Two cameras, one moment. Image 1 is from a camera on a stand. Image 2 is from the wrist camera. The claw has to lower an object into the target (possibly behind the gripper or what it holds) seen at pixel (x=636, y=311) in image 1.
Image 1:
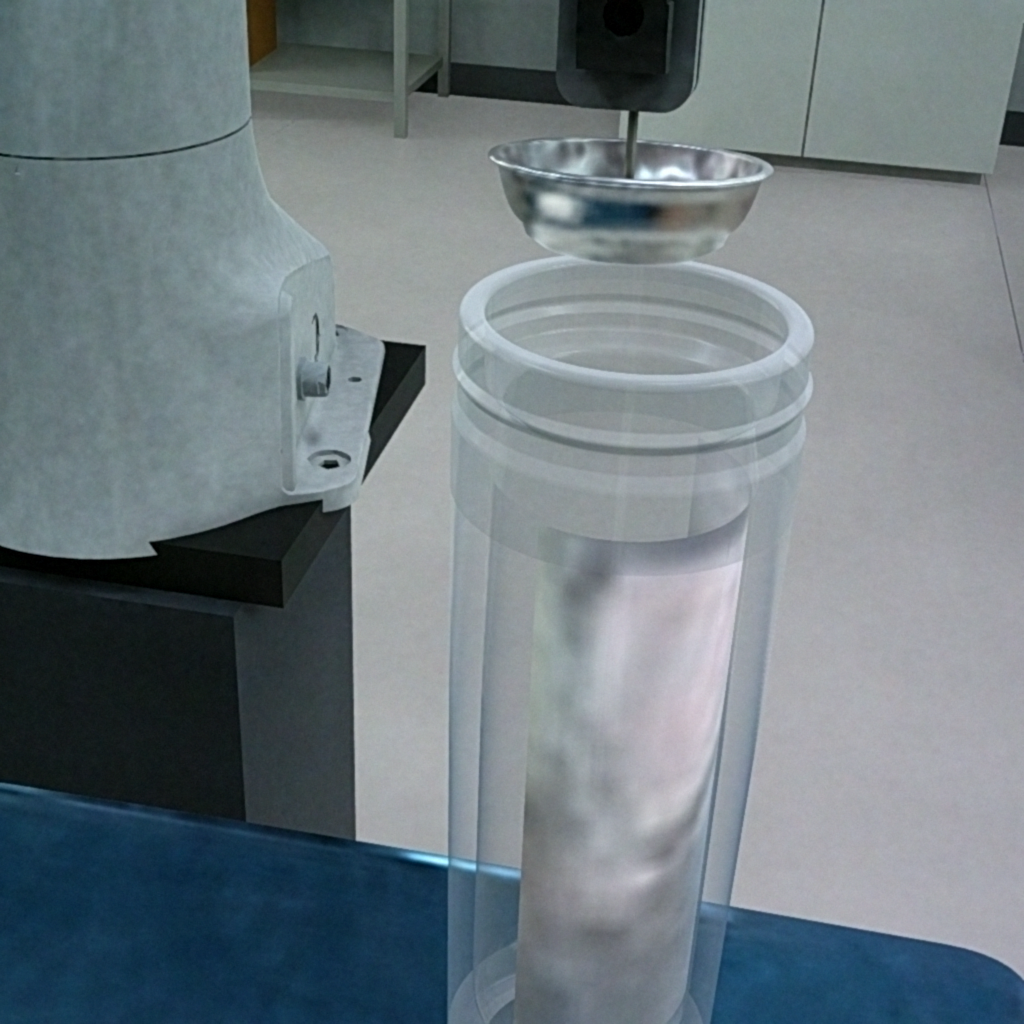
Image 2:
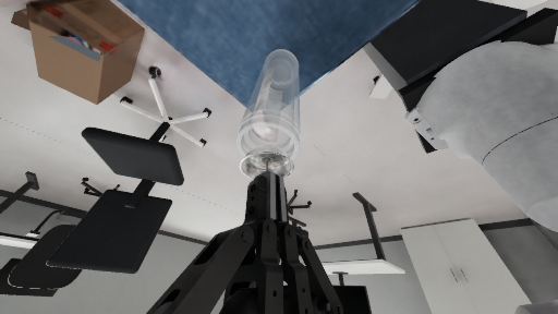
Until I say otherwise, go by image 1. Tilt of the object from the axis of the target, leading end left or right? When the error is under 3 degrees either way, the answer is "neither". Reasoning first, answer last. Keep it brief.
Leading end at (623, 246)
20 mm back along its center line: (632, 126)
If it were straight, that would be at (633, 129)
The difference has a component of 0.8 px left
At about 6.09 px/mm, that's 0.8 / 6.09 = 0.1 mm
Its tail end leans asin(0.1 / 20) = 0° that way
Answer: neither
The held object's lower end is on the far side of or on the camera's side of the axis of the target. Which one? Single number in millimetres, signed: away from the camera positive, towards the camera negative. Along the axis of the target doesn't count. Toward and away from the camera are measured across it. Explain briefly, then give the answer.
Image 1: leading end at (623, 246), target at (636, 311)
Image 2: leading end at (267, 155), target at (267, 147)
Let g be the gap along the axis, d the offset away from image 1's camera, and s the offset to the right in image 1
s ≈ -3.1 mm
In image 1 it looks 10.7 mm out along the axis: 0.93 g + 0.36 d = 10.7
In image 2 it looks 0.5 mm across the axis (right is positive): 0.85 d - 0.52 s = 0.5
Solving: g = 12.0 mm, d = -1.3 mm
Answer: -1.3
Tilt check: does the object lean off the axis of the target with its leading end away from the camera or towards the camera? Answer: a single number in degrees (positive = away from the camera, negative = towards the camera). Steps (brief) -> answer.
If it were straight, the object would be seen about 71° from end-on
It's seen about 79° from end-on
Its tail end leans 79 - 71 = 8° away from the camera, so its leading end points towards the camera
Answer: -8
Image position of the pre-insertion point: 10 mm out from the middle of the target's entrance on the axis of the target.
(640, 256)
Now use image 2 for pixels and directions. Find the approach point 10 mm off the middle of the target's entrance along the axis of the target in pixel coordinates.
(266, 155)
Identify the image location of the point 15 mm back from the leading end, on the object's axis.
(267, 168)
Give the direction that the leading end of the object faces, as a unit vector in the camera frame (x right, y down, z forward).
[-0.04, -0.81, 0.58]
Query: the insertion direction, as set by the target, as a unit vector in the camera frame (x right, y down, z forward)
[0.06, -0.76, 0.64]
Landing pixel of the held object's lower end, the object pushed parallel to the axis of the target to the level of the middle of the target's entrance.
(268, 145)
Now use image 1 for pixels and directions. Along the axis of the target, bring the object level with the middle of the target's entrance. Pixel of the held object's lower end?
(618, 312)
